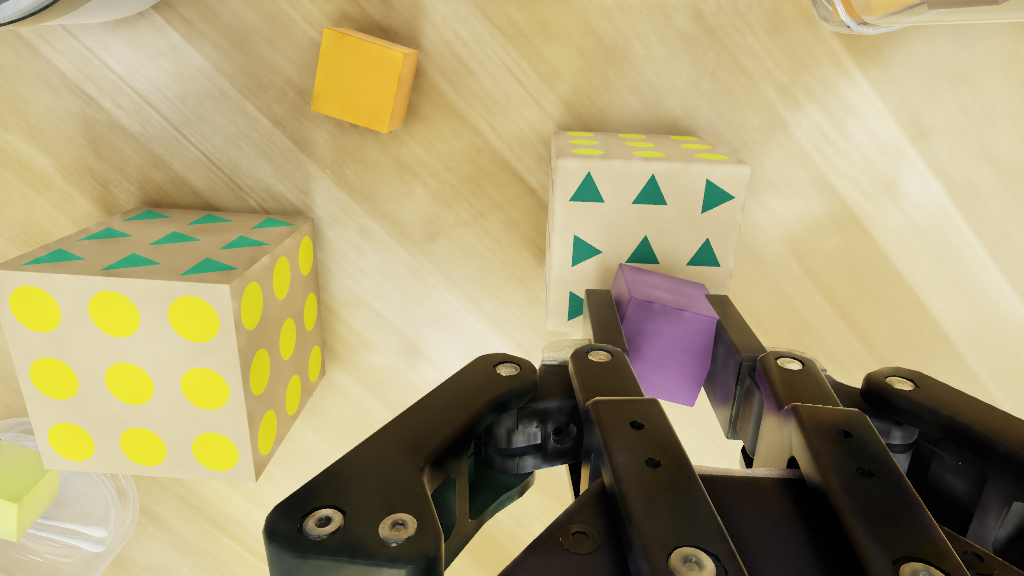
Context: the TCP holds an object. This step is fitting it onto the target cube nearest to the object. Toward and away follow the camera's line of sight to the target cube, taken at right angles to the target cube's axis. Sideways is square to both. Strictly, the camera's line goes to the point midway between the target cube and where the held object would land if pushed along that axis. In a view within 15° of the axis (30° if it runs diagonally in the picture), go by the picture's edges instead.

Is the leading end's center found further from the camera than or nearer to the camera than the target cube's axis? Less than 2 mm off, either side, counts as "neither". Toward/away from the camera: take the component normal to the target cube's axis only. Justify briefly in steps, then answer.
Leading end at (647, 313), target cube at (643, 254)
Gap along the axis ≈ 7.2 mm
Pushed straight on, it lands at (643, 303)
Its miss has a component of 45.2 px further from the camera
Scale that way ≈ 3.13 px/mm
Offset = 45.2 / 3.13 = 14.4 mm
Answer: Further

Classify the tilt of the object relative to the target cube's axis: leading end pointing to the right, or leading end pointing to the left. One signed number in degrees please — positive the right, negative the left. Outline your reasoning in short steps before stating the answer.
Leading end at (647, 313)
20 mm back along its center line: (659, 344)
If it were straight, that would be at (660, 345)
The difference has a component of 0.4 px to the left
At about 3.95 px/mm, that's 0.4 / 3.95 = 0.1 mm
Its tail end leans asin(0.1 / 20) = 0° that way
Answer: 0

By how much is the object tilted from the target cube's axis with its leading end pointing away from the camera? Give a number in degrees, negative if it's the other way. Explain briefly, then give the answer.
If it were straight, the object would be seen about 26° from end-on
It's seen about 26° from end-on
Its tail end leans 26 - 26 = 0°
Answer: 0

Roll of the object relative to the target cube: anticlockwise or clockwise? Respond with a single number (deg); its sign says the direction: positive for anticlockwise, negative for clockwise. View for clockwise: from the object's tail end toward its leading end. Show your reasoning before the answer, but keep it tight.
Across its leading end, its midline runs from (605, 302) to (689, 323)
Matched to the target cube, that would run from (603, 310) to (691, 315)
So it's rolled about 12° clockwise
Answer: -12

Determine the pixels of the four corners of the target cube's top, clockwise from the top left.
(556, 157), (753, 165), (721, 340), (546, 332)

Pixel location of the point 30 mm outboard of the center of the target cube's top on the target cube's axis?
(663, 294)

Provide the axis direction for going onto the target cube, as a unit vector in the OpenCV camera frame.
[0.04, -0.38, 0.93]

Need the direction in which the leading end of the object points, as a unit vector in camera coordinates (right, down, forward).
[0.05, -0.37, 0.93]
